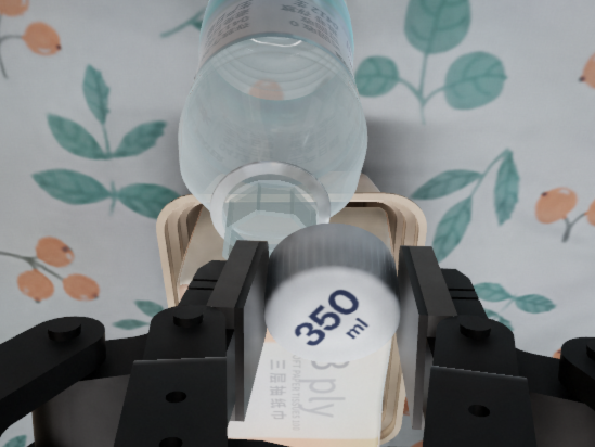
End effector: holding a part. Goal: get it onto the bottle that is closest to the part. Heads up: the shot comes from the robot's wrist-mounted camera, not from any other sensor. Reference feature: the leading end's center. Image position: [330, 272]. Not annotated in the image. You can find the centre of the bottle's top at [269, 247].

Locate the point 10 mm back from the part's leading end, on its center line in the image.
[332, 304]

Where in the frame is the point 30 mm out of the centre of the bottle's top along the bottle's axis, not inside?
[265, 340]

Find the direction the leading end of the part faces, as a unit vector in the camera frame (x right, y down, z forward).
[0.00, -0.56, 0.83]

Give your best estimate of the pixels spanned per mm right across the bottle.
4.0

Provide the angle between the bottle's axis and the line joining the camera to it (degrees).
41.4°

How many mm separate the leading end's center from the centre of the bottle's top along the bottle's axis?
15.0 mm

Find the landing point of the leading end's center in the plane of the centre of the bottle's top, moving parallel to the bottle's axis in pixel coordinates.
[328, 230]

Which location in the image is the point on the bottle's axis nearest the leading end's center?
[267, 290]

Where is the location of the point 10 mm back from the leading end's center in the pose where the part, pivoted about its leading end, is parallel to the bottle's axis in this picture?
[333, 304]

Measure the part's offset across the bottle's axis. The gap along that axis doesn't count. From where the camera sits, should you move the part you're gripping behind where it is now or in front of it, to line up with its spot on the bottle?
Behind

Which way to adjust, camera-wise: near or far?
Far.

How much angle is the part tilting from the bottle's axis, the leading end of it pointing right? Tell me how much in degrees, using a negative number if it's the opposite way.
1.2
